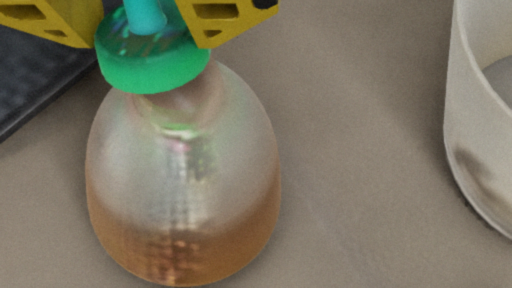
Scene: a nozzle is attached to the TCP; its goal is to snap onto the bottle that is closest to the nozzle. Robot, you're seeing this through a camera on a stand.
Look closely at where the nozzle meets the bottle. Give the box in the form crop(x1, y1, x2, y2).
crop(60, 0, 280, 220)
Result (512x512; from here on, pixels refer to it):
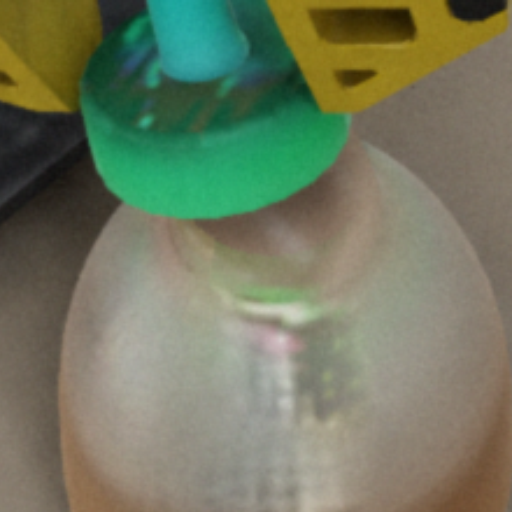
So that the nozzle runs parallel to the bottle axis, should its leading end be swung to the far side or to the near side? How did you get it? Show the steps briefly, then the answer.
Leading end at (224, 138)
10 mm back along its center line: (208, 74)
If it were straight, that would be at (219, 92)
The difference has a component of 22.3 px to the far side
At about 6.87 px/mm, that's 22.3 / 6.87 = 3.2 mm
Its top leans asin(3.2 / 10) = 19° that way, so its leading end points to the near side
=> Far side
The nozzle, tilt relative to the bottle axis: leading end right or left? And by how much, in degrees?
6 degrees right
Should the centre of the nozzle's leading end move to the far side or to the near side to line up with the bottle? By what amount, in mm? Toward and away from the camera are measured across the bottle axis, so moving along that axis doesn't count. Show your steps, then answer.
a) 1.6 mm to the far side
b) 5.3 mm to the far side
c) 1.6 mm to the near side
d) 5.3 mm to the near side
Leading end at (224, 138), bottle at (272, 172)
Gap along the axis ≈ 6.1 mm
Pushed straight on, it lands at (227, 165)
Its miss has a component of 10.9 px to the far side
Scale that way ≈ 6.72 px/mm
Offset = 10.9 / 6.72 = 1.6 mm
=> c
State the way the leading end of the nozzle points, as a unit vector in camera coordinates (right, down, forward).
[0.12, 0.73, 0.68]
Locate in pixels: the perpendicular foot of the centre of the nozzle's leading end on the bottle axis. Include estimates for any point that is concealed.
(270, 145)
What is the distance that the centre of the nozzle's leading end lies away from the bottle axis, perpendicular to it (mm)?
5.8
